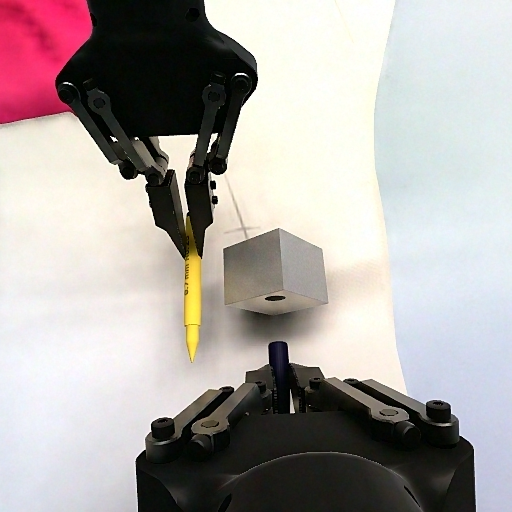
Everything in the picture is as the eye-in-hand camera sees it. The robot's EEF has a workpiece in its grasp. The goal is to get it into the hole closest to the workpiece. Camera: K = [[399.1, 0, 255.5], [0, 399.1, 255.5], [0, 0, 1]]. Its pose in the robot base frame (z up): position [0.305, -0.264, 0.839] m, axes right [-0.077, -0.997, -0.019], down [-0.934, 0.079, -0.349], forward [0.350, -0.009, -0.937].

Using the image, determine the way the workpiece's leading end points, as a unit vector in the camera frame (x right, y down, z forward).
[-0.04, -0.87, 0.49]
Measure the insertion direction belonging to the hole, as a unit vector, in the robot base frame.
[1.00, -0.03, 0.00]
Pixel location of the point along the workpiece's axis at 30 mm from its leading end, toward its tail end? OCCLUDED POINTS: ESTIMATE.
[281, 399]
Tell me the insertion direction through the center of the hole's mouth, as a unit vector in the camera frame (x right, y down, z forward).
[-0.05, -0.94, 0.35]
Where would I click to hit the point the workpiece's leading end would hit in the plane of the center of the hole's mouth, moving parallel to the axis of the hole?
[274, 299]
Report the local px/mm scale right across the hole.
1.7
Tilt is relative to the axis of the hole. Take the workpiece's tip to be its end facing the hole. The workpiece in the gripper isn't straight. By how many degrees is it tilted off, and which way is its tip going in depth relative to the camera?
9°, tip away from the camera
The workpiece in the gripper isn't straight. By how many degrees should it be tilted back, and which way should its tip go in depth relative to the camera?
9°, tip toward the camera
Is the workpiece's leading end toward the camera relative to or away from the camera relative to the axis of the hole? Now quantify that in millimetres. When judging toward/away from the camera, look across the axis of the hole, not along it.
Can't tell exactly from this view: probably between 2 mm away and 12 mm away. I'd look again from closer, or from another side.
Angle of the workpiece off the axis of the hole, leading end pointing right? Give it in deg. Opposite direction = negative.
0
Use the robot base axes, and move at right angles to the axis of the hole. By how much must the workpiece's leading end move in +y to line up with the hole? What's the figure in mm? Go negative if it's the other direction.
0
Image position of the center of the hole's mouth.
[275, 298]
